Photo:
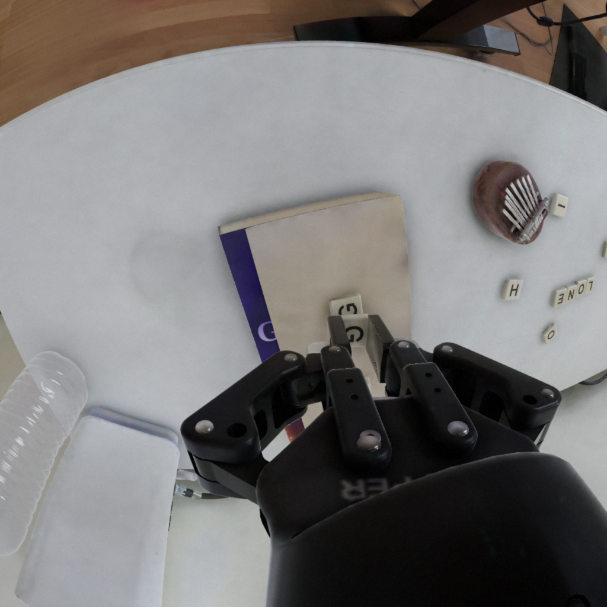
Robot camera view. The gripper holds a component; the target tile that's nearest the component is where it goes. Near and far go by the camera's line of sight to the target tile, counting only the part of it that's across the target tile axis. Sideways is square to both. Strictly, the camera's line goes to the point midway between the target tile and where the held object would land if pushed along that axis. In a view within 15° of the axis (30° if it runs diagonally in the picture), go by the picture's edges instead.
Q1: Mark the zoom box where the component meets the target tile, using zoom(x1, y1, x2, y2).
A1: zoom(300, 260, 400, 360)
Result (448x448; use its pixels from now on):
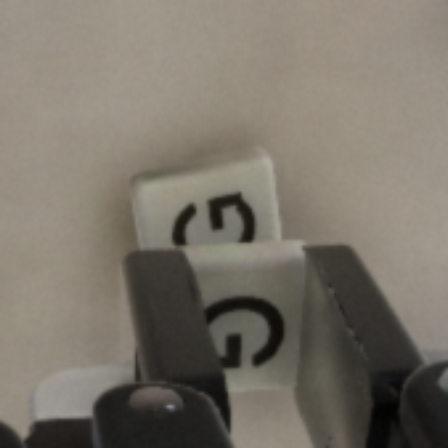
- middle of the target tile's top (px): (212, 234)
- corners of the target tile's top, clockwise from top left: (132, 187), (273, 155), (288, 279), (153, 311)
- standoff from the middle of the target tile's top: 0.0147 m
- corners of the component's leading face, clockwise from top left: (155, 246), (308, 237), (300, 367), (155, 377)
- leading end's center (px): (230, 309)

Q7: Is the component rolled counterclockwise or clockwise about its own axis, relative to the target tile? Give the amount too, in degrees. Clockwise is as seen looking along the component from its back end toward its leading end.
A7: clockwise, 8 degrees
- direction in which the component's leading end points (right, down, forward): [-0.02, -0.45, 0.89]
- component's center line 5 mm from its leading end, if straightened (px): (240, 329)

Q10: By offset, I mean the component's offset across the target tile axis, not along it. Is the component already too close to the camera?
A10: No

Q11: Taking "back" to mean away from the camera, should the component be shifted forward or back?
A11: forward
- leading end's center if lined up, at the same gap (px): (239, 289)
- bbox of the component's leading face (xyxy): [155, 237, 308, 377]
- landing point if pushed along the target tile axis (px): (204, 253)
